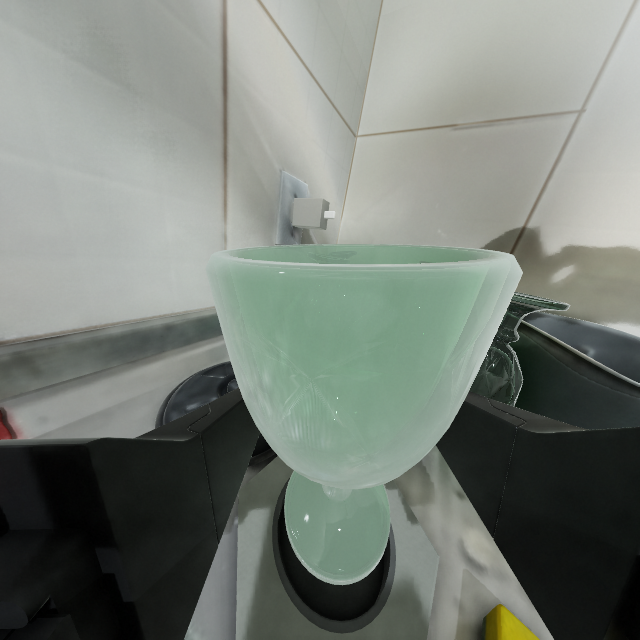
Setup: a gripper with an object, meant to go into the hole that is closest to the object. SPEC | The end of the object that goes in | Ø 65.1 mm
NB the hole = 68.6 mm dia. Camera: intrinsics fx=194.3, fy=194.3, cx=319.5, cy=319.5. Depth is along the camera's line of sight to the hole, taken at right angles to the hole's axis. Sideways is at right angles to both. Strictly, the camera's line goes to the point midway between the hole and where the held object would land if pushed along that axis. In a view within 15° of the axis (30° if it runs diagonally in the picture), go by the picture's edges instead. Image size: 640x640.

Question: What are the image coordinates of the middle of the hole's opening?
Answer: [333, 521]
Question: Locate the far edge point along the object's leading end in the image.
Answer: [351, 454]
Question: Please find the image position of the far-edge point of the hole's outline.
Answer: [350, 470]
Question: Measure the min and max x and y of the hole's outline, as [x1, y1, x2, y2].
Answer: [277, 462, 390, 620]
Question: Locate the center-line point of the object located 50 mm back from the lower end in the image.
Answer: [338, 451]
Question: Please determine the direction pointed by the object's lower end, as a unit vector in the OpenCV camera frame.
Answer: [0.01, 0.92, 0.40]
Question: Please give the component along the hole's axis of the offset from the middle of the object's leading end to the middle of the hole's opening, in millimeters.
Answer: 6.6 mm
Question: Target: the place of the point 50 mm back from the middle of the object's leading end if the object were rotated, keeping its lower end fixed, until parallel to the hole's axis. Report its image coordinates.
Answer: [353, 448]
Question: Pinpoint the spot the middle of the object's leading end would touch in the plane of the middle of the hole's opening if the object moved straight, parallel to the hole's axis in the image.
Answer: [334, 507]
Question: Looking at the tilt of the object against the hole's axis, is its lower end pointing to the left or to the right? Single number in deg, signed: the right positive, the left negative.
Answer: 8
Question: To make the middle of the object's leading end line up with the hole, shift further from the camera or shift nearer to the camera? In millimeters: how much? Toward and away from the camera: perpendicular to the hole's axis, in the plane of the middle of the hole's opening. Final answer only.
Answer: nearer, 6.4 mm
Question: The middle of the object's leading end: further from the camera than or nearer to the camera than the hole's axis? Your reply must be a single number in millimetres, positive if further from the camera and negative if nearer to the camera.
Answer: 6.4
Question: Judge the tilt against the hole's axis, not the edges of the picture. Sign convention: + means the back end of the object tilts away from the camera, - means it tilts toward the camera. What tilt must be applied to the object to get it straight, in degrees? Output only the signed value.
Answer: +7
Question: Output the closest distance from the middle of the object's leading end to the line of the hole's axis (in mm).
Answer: 6.9 mm
